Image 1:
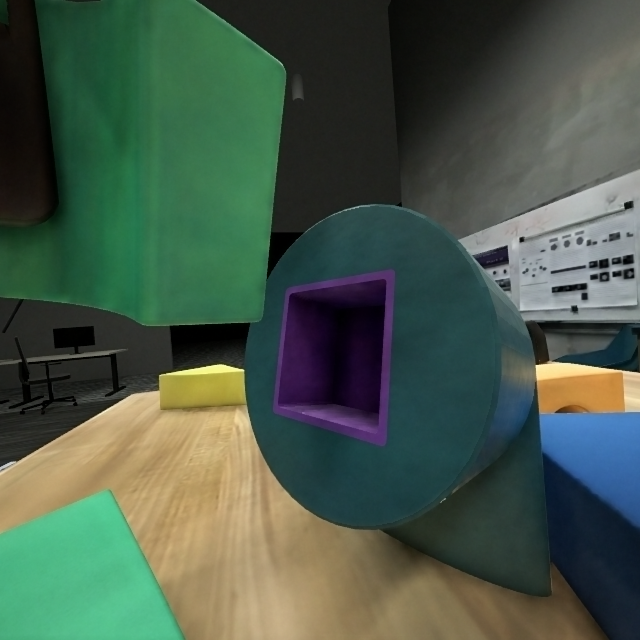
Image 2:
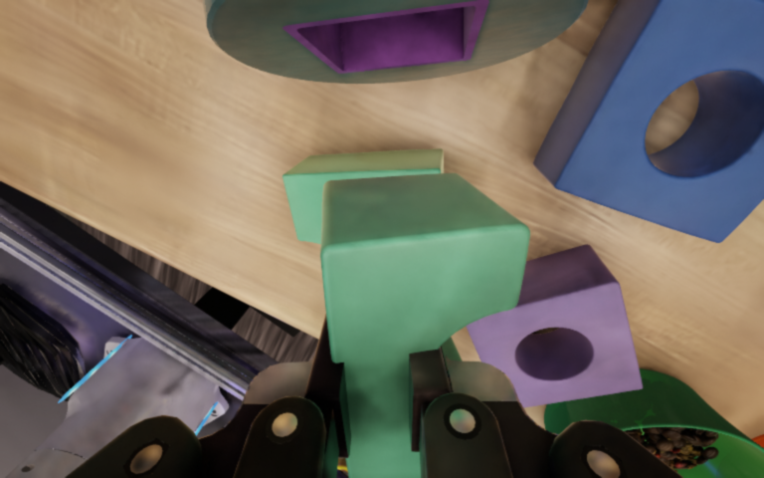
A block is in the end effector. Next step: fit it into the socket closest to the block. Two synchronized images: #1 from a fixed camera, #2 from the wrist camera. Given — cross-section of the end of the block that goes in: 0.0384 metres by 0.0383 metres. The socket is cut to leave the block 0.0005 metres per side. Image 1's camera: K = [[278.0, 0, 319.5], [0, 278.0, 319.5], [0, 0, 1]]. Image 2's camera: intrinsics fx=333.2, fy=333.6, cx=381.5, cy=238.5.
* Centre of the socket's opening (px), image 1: (324, 350)
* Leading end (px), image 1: (229, 211)
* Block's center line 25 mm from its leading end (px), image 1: (65, 170)
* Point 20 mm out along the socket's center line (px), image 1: (270, 342)
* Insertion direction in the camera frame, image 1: [0.69, 0.17, 0.71]
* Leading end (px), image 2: (406, 196)
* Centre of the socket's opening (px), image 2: (393, 46)
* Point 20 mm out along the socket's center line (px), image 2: (396, 124)
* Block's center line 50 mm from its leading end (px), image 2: (407, 364)
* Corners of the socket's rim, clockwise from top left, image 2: (294, 28), (476, 4), (463, 58), (342, 71)
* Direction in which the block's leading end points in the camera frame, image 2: [-0.04, -0.90, -0.43]
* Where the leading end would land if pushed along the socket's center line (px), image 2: (398, 2)
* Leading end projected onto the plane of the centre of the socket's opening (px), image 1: (342, 266)
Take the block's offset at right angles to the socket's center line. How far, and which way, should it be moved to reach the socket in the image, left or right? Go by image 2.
1.6 mm left
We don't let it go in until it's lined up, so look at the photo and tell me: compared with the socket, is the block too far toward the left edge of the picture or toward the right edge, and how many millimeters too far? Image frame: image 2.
Toward the right edge, 1.6 mm
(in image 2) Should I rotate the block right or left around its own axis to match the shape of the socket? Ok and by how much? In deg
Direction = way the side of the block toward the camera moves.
Left, 16.6°
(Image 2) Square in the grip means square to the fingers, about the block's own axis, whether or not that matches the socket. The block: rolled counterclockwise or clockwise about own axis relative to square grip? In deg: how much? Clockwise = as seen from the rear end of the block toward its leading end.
Clockwise, 8.7°
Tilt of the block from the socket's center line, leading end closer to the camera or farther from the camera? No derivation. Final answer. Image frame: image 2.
Closer
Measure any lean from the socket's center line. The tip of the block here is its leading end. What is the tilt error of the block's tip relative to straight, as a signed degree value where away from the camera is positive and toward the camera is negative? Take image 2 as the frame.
-11.9°
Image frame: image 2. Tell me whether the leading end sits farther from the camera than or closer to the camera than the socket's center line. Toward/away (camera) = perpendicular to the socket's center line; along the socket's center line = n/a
Closer
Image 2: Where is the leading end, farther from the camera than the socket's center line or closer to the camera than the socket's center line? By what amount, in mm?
Closer, 25.7 mm
